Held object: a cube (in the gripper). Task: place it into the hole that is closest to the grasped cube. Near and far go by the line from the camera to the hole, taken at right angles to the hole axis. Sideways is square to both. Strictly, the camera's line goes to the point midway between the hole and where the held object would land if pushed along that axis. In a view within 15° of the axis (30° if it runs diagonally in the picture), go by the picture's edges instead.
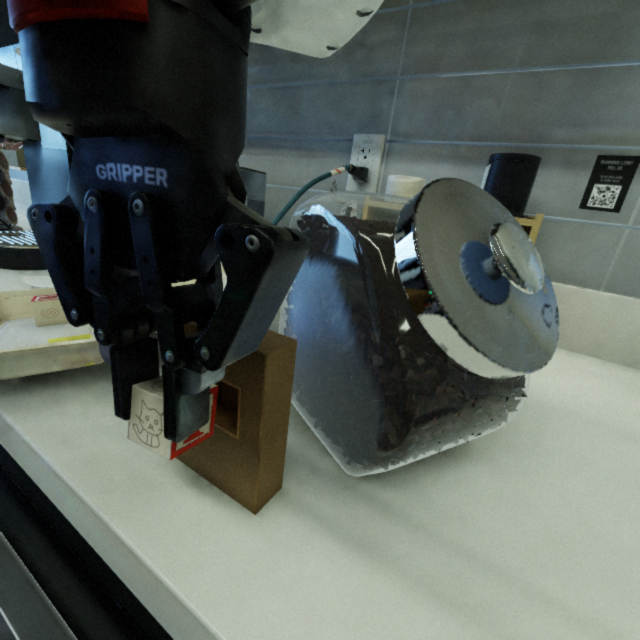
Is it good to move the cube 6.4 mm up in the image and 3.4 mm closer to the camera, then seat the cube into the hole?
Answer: Not yet. That move goes the wrong way. Swing the cube's tail end 3 degrees down in the image and 11 degrees farther from the camera, pivoting on its leading end. Turn it 2 degrees clockwise, as seen from its tail end. Shift the cube 6.4 mm down in the image and 3.4 mm closer to the camera. Then guide it straight in.

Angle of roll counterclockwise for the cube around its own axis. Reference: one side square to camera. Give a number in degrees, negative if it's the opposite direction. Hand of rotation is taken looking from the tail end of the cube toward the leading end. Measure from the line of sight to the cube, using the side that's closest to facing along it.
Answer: -36

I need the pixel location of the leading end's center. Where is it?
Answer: (195, 402)

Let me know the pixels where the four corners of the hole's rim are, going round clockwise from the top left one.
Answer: (199, 370), (238, 389), (236, 436), (199, 414)

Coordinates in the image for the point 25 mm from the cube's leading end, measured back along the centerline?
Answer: (157, 418)

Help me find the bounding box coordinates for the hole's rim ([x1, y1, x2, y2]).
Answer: [199, 370, 238, 436]

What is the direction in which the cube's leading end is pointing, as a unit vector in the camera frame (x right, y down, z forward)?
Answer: [0.40, -0.10, 0.91]

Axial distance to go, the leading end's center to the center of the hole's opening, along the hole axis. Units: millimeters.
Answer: 10.4 mm

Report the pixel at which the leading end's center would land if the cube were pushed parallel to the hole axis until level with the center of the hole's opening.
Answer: (210, 394)

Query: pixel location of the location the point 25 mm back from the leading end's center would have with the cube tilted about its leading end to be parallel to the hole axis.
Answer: (153, 423)
